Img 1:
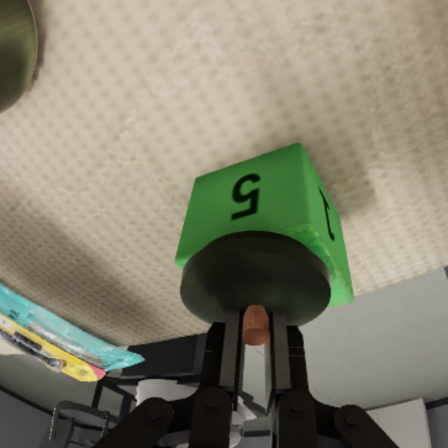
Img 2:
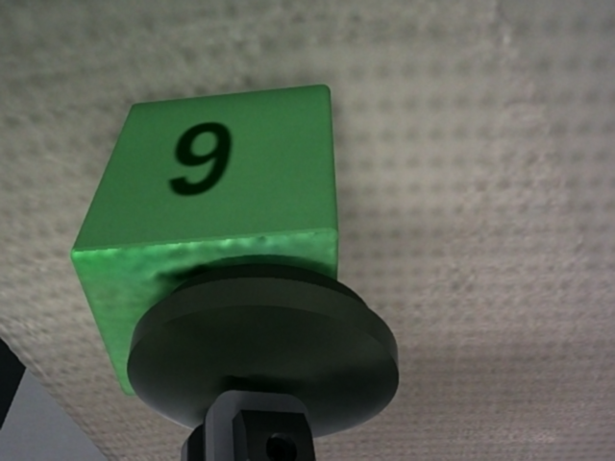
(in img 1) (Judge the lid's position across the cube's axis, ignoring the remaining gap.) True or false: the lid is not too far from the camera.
True
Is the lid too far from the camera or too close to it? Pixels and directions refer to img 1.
Too close to the camera, by 13.2 mm.
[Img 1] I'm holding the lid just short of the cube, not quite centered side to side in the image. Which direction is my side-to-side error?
Leftward.
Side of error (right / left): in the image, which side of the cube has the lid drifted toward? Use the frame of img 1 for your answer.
Left
